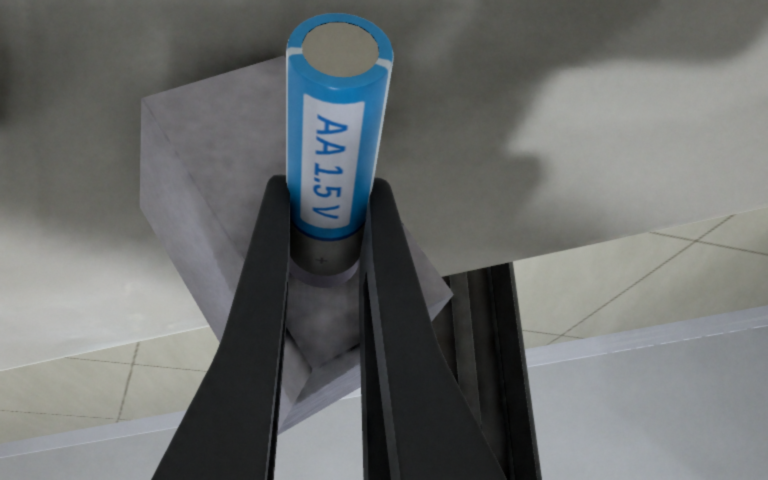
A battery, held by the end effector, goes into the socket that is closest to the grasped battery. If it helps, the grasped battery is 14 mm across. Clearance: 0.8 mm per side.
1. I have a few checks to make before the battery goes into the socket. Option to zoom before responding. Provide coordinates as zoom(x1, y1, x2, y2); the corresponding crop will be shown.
zoom(210, 30, 530, 350)
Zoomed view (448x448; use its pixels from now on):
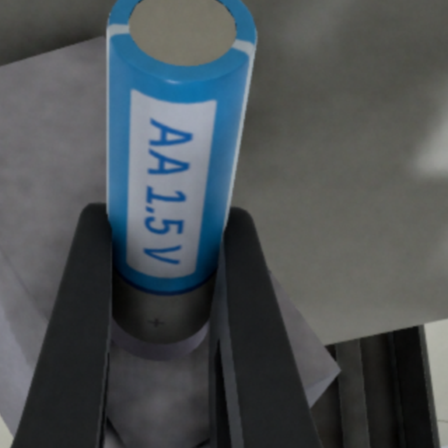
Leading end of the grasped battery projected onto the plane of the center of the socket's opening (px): (152, 322)
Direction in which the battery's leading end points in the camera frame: [-0.11, 0.53, 0.84]
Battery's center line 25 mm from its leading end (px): (169, 189)
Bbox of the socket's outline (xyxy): [98, 261, 209, 360]
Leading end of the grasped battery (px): (160, 304)
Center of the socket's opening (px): (154, 309)
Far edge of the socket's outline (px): (173, 266)
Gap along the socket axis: 5 mm
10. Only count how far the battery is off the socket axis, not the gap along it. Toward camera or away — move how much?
2 mm away from the camera.
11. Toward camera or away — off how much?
2 mm toward the camera.
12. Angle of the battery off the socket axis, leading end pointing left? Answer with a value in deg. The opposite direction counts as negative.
-10
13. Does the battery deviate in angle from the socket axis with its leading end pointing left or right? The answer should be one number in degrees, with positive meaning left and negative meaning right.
-10
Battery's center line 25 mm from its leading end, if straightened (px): (206, 198)
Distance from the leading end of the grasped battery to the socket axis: 2 mm
